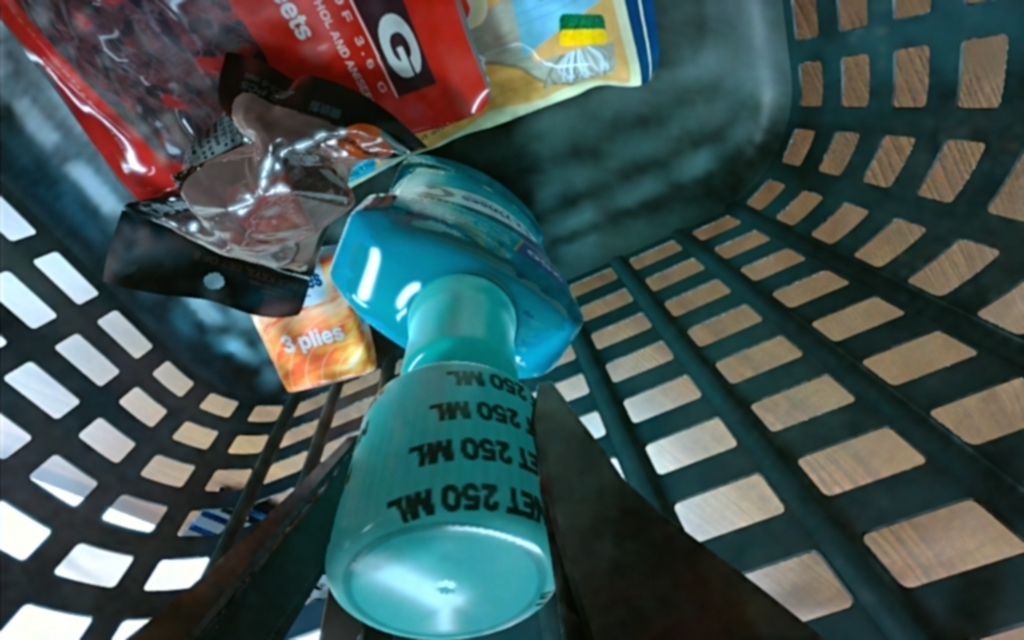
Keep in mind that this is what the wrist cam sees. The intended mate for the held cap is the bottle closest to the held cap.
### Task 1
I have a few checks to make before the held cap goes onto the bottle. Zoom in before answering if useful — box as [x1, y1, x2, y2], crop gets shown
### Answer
[280, 240, 680, 640]
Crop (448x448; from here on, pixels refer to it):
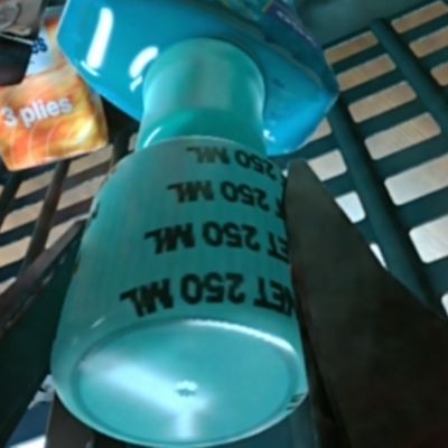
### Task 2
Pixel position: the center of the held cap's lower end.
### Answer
(198, 213)
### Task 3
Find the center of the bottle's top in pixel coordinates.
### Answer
(201, 170)
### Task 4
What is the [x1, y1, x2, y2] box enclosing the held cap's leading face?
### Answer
[96, 131, 296, 280]
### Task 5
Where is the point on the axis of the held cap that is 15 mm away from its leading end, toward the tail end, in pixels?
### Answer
(193, 290)
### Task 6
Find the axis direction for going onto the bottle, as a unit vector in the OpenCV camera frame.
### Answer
[-0.08, -0.46, 0.88]
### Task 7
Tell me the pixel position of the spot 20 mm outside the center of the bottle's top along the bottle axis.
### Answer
(197, 256)
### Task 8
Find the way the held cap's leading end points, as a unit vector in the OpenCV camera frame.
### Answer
[-0.06, -0.49, 0.87]
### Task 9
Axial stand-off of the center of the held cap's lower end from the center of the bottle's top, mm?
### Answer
8.1 mm
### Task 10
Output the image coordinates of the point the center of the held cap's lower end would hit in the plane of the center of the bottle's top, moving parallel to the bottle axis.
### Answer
(199, 182)
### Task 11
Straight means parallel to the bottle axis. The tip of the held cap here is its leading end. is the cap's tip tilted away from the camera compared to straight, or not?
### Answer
no
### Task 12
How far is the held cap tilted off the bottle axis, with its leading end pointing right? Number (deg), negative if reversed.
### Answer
1
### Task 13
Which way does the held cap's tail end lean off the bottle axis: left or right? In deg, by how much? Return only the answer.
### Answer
Left, 1 degree
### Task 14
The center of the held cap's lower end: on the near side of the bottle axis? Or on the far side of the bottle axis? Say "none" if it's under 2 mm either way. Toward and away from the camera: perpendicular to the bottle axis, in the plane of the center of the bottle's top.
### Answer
Far side
